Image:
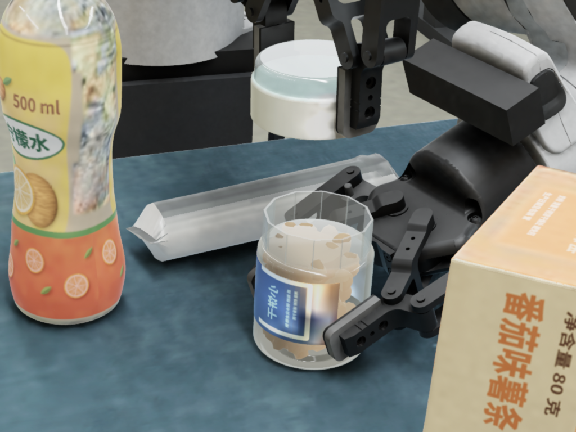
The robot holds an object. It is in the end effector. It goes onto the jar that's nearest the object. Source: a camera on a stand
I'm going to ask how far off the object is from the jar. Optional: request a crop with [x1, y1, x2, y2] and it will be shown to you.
[180, 0, 490, 310]
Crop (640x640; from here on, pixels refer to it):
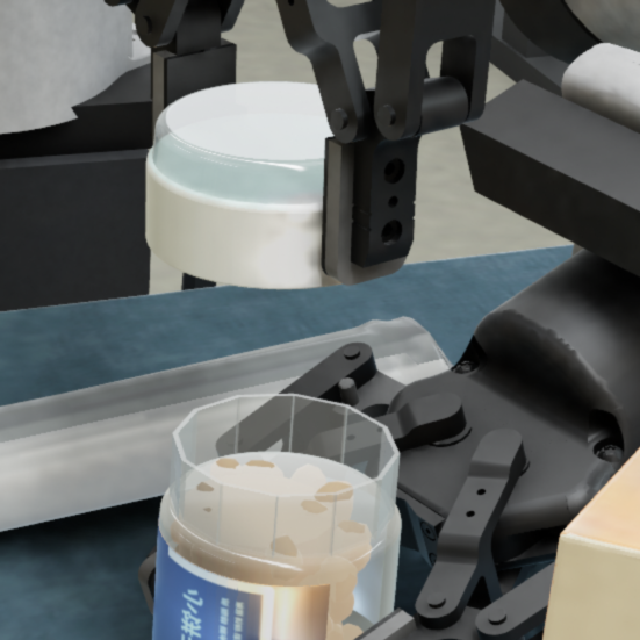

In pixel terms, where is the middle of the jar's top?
x=285, y=442

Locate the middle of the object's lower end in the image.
x=276, y=238

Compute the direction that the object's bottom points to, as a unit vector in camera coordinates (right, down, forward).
[-0.02, 0.90, 0.44]

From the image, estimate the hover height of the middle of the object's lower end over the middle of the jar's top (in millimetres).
61

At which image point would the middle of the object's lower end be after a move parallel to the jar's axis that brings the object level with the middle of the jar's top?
x=265, y=446

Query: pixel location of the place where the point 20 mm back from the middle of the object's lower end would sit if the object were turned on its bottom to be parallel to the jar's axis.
x=281, y=165

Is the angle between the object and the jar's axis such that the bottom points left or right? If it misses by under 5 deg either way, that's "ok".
ok

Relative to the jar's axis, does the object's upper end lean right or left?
left

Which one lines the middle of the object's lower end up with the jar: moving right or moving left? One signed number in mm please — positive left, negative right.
-5

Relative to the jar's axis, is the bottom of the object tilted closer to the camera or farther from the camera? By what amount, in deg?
1 deg closer

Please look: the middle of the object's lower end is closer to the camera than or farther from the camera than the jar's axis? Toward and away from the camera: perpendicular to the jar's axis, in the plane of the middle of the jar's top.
closer

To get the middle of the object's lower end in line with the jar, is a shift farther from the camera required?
yes
